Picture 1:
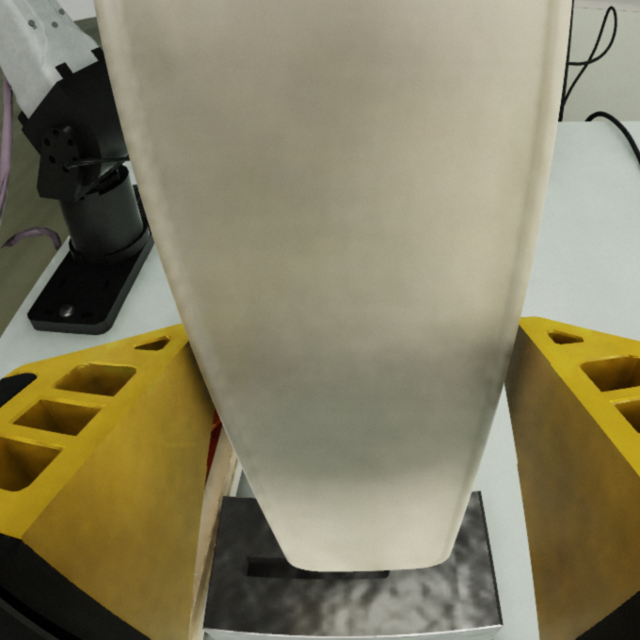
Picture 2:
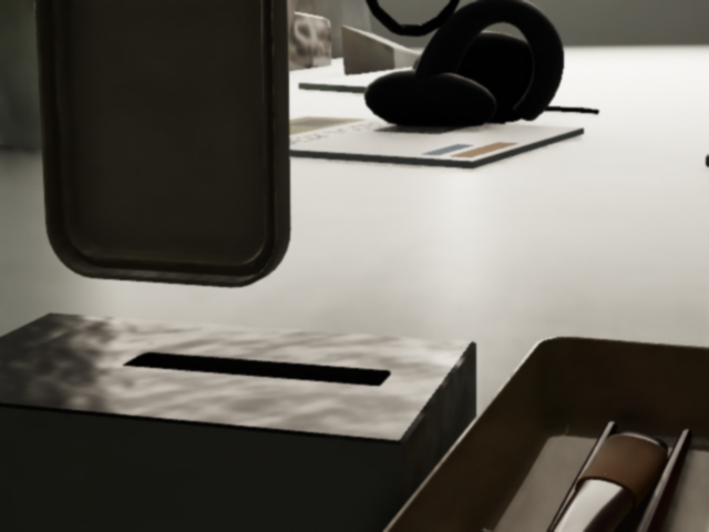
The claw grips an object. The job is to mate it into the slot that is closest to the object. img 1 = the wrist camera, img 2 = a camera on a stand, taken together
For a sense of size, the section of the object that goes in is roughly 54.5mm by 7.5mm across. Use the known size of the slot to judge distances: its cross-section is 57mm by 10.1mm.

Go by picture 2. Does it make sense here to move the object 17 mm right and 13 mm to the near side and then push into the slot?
Not yet. Tilt the object's back end 3° to the near side, pivoting on its leading end. Then make that move, and push it straight in.
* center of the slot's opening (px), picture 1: [314, 567]
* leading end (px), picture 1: [368, 562]
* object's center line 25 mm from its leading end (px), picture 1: [367, 540]
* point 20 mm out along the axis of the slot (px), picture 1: [308, 549]
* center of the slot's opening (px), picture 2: [255, 368]
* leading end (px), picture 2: [169, 280]
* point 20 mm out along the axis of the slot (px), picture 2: [251, 274]
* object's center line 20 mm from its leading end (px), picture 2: [166, 187]
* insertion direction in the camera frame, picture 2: [0.02, 0.97, 0.23]
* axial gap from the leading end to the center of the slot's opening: 17 mm
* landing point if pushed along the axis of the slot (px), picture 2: [173, 355]
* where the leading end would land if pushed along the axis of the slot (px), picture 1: [369, 576]
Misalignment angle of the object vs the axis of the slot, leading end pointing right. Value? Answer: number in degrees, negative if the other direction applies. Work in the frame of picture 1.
1
